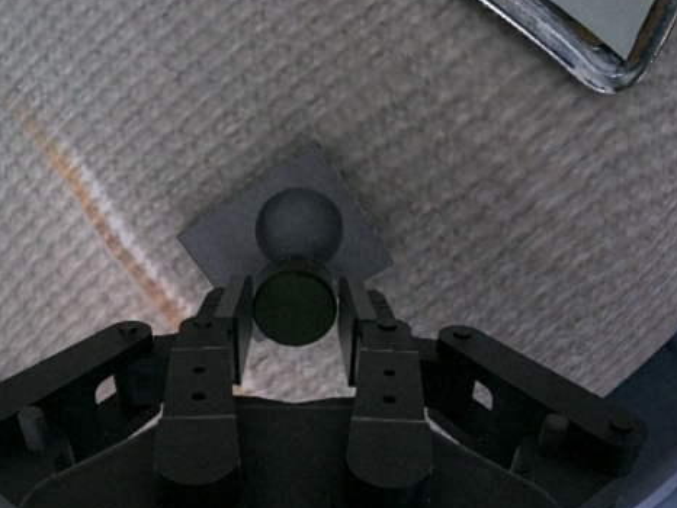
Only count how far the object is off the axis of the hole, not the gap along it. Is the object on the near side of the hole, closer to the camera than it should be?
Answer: No

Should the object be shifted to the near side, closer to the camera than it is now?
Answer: Yes
